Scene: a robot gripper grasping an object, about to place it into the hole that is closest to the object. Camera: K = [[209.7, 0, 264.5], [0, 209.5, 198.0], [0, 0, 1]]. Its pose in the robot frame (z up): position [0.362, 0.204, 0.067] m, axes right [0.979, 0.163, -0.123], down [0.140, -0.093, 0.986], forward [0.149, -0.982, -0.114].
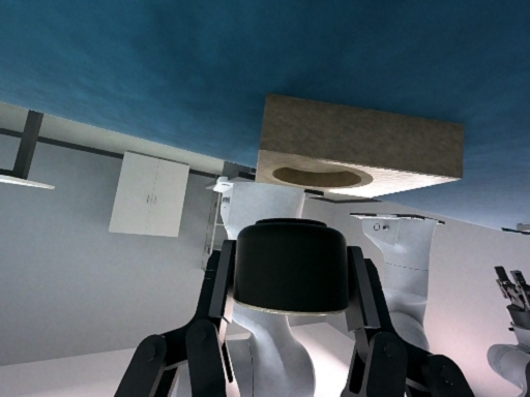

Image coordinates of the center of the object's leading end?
(290, 224)
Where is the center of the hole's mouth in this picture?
(314, 178)
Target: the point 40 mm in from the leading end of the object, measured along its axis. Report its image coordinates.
(288, 301)
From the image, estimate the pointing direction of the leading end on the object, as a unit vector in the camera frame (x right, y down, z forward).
[0.05, -0.96, 0.27]
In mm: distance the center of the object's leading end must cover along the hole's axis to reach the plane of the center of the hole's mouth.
35.0 mm
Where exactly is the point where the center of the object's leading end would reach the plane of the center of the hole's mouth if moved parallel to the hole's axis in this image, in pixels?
(296, 164)
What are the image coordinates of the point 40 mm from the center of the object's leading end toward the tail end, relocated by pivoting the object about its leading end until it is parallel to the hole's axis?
(282, 297)
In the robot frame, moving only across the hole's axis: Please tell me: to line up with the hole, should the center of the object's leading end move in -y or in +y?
-y
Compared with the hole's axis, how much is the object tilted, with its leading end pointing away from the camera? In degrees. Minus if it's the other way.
8
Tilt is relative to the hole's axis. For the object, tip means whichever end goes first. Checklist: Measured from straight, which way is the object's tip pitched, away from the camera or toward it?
The tip is pitched 8° away from the camera.
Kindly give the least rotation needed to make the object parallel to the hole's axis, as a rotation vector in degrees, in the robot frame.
[10, -2, 0]
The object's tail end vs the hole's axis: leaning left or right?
right
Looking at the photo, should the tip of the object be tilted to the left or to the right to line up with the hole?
To the right.
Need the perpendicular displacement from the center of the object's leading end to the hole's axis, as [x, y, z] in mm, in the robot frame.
[21.5, -25.0, 0.0]
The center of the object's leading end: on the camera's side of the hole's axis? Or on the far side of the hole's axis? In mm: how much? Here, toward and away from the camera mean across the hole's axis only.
Hard to tell from this view: somewhere between 42.0 mm to the camera's side and 28.0 mm to the camera's side. I'd look again from closer, or from another side.
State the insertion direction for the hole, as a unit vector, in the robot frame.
[0.00, 0.00, -1.00]
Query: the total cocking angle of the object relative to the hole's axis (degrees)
10°
